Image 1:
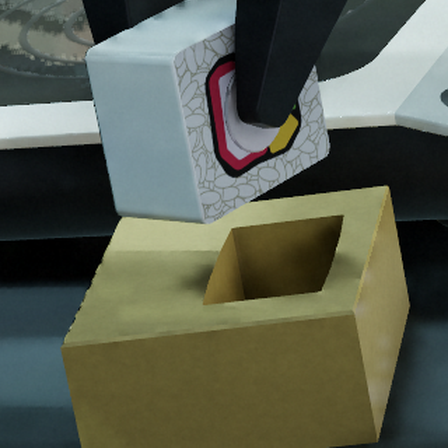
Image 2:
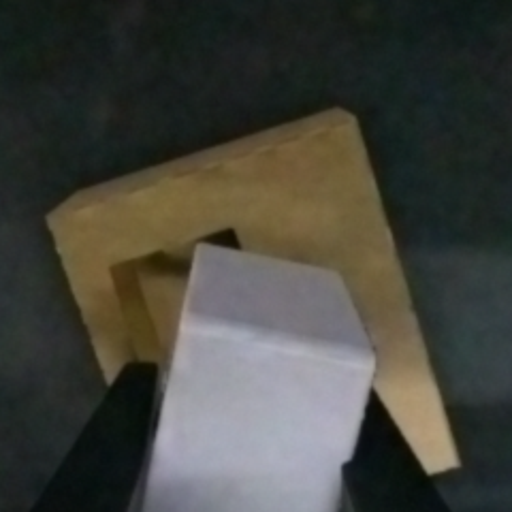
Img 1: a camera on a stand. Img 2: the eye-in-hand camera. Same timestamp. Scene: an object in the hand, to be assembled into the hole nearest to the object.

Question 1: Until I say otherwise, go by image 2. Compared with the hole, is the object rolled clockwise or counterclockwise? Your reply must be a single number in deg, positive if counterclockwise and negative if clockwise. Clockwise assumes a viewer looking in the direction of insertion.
-30

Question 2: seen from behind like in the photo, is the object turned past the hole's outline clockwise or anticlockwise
clockwise

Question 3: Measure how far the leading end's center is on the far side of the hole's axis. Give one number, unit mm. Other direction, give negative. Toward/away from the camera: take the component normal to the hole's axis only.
-3.1

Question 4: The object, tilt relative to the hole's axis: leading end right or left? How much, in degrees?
left, 1 deg

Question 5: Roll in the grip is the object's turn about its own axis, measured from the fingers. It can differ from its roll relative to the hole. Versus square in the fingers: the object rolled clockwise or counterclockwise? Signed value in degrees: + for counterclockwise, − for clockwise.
-12

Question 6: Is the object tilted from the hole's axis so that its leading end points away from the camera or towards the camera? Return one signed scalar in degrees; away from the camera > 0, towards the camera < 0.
-1
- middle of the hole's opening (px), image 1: (274, 258)
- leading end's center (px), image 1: (225, 186)
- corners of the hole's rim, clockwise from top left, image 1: (229, 228), (346, 214), (323, 291), (199, 305)
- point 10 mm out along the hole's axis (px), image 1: (264, 206)
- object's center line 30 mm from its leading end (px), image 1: (193, 23)
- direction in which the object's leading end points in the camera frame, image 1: [0.18, 0.94, 0.30]
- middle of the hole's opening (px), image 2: (207, 353)
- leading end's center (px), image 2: (241, 374)
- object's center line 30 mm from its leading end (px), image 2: (241, 496)
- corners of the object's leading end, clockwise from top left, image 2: (197, 238), (339, 268), (281, 501), (146, 475)
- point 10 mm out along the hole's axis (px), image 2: (203, 378)
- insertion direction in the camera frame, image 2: [0.00, -0.16, 0.99]
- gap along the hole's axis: 14.7 mm
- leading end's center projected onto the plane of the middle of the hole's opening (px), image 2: (241, 337)
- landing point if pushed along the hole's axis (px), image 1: (240, 264)
